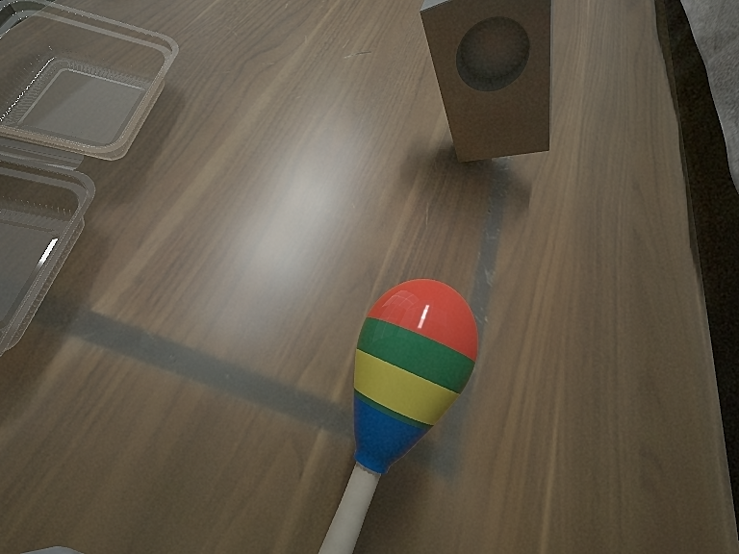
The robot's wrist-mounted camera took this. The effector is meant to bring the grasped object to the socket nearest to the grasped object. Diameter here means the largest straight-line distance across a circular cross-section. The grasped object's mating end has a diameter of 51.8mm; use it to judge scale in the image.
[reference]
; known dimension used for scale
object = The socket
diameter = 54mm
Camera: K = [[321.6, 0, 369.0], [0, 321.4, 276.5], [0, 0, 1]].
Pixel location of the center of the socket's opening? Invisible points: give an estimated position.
[491, 57]

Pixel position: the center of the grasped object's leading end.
[440, 283]

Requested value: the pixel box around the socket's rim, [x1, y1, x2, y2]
[456, 16, 529, 91]

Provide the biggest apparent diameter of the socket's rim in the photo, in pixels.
80 px

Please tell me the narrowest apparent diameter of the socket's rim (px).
68 px

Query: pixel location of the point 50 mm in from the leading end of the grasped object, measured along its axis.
[404, 375]

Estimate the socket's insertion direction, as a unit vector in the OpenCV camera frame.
[0.30, -0.85, 0.43]

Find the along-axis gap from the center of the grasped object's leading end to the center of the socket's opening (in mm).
201 mm

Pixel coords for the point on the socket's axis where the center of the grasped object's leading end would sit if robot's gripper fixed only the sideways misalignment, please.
[436, 278]

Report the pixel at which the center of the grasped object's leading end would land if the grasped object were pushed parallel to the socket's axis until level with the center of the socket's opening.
[493, 64]

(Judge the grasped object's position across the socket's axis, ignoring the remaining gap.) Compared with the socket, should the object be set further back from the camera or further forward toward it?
Further forward

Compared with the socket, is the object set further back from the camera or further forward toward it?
Further back

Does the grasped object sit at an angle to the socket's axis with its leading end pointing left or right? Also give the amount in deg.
right, 7 deg

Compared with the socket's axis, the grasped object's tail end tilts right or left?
left

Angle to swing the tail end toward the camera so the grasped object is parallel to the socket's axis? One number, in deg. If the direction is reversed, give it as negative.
12

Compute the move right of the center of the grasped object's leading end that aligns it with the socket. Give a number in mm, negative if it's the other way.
-3
